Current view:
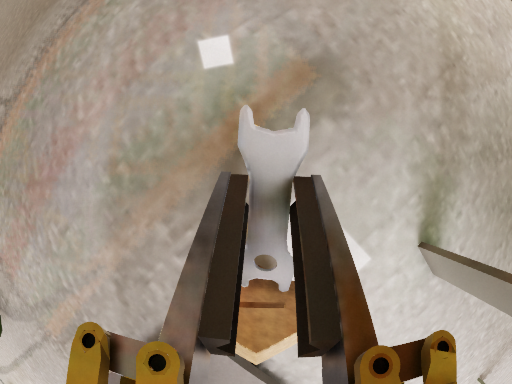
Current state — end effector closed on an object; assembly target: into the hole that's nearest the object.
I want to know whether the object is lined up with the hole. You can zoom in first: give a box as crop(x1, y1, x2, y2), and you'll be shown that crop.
crop(100, 90, 350, 340)
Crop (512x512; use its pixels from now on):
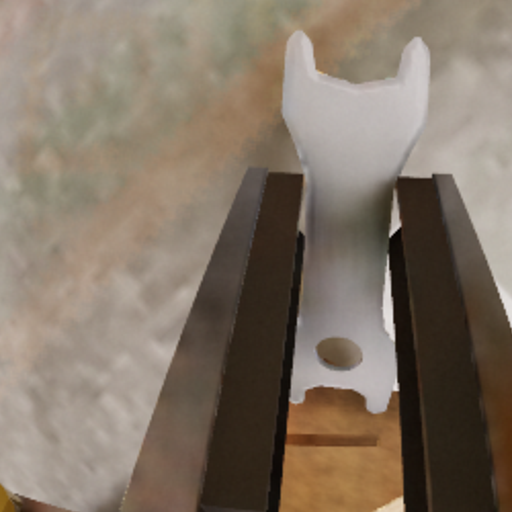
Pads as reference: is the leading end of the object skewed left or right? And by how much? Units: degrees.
0°
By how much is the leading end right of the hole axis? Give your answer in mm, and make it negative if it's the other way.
+3.1
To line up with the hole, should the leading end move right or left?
Left
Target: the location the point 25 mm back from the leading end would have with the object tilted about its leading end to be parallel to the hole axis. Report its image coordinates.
(337, 360)
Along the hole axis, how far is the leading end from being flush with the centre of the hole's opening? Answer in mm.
2.6 mm
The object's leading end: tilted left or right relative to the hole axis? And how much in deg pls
Left, 1°
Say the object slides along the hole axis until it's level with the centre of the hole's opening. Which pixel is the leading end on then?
(334, 411)
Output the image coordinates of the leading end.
(334, 407)
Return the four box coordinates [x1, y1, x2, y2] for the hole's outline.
[262, 432, 380, 446]
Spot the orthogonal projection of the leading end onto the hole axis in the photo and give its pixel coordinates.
(323, 436)
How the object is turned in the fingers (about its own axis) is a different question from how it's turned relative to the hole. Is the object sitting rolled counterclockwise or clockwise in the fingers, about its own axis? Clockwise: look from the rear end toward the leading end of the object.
Clockwise
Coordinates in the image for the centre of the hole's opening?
(323, 440)
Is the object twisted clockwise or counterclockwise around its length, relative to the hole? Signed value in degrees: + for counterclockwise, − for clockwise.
-7
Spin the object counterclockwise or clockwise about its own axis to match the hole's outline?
Counterclockwise
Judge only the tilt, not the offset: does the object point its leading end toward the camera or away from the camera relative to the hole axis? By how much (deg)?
Toward, 8°
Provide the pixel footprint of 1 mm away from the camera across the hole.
2.9
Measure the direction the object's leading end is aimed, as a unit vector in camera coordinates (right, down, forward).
[-0.03, 0.89, 0.46]
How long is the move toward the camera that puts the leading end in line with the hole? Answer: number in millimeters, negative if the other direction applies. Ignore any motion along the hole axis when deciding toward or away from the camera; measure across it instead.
+10.4
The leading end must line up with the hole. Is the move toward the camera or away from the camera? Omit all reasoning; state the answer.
Toward
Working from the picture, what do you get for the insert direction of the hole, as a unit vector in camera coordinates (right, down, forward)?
[-0.01, 0.81, 0.59]
